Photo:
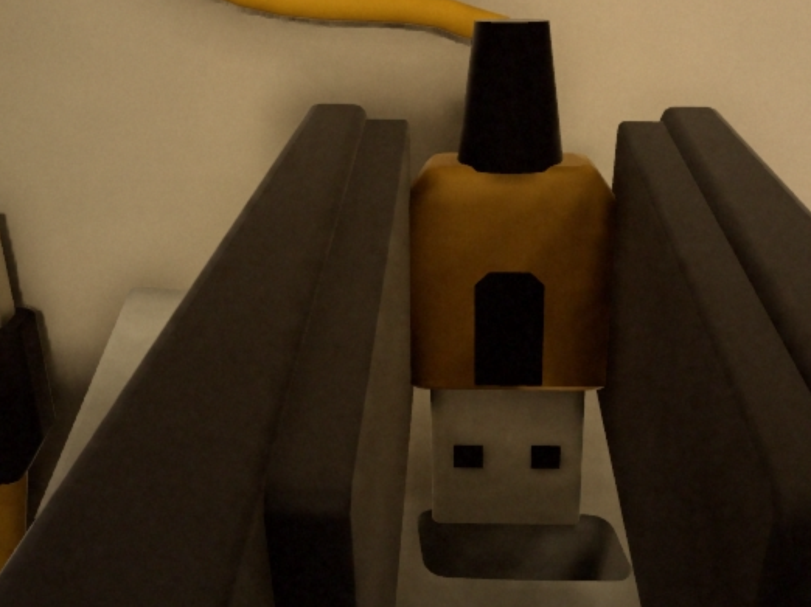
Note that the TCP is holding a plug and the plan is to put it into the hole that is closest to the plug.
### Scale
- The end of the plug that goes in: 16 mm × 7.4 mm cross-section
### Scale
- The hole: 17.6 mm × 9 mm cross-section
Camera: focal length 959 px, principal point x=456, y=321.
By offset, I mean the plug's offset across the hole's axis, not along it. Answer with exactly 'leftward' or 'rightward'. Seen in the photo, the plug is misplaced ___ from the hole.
leftward

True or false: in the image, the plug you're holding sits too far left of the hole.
True

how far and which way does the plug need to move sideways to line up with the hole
2.0 mm right

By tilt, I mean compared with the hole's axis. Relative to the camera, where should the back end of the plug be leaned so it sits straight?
Toward the camera

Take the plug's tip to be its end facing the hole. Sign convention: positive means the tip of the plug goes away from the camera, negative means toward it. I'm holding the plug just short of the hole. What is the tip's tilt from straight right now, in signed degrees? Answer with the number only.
-4

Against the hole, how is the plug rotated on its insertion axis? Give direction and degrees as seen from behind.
Clockwise 10°

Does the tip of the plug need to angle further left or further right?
Further left

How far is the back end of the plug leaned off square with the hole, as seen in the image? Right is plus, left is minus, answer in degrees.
-9°
